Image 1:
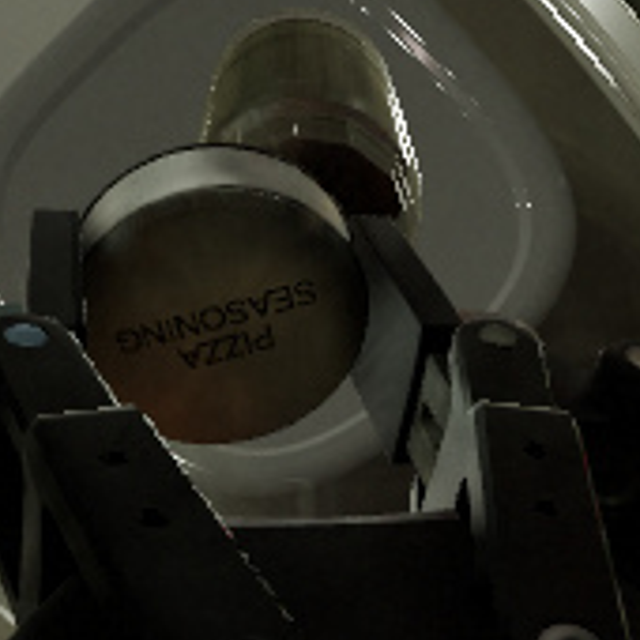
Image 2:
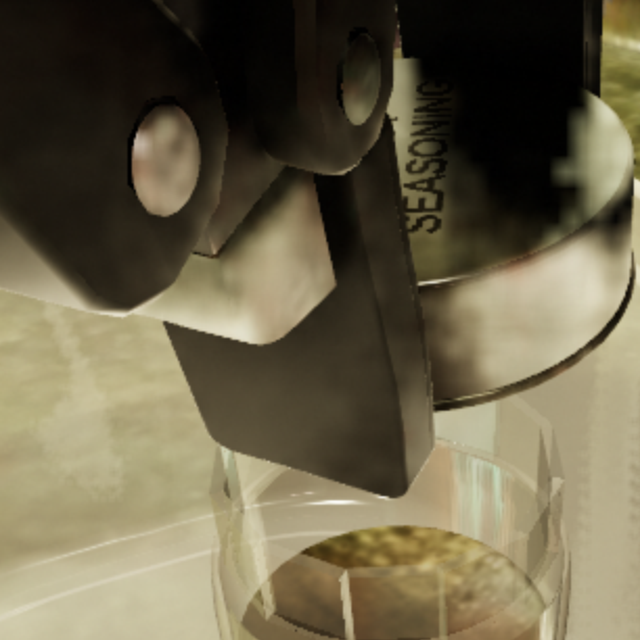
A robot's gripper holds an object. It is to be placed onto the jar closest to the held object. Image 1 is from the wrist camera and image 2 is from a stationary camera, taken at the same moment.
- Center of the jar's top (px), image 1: [304, 239]
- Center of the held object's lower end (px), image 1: [211, 276]
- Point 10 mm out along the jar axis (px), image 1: [304, 265]
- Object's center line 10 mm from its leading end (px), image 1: [217, 310]
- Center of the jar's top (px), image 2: [389, 455]
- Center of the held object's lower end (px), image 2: [427, 278]
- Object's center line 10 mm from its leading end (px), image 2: [415, 195]
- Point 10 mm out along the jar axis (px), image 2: [385, 375]
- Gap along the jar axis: 13.5 mm
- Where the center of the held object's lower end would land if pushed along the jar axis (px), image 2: [428, 384]
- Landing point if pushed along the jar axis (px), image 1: [217, 239]
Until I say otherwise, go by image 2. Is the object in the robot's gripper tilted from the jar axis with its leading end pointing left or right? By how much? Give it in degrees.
7° right
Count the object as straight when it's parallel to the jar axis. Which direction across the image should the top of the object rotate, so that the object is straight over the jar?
Right
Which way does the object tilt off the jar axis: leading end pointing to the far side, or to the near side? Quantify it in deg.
7° to the far side
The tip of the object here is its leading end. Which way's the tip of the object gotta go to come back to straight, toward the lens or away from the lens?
Toward
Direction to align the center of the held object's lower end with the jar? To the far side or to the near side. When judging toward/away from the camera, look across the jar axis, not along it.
Near side
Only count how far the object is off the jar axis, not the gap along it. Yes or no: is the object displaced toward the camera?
No
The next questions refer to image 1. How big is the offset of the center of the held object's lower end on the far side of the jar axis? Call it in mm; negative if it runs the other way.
1.2
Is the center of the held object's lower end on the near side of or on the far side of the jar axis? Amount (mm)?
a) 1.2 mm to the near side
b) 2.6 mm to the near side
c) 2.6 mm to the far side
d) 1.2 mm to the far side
d
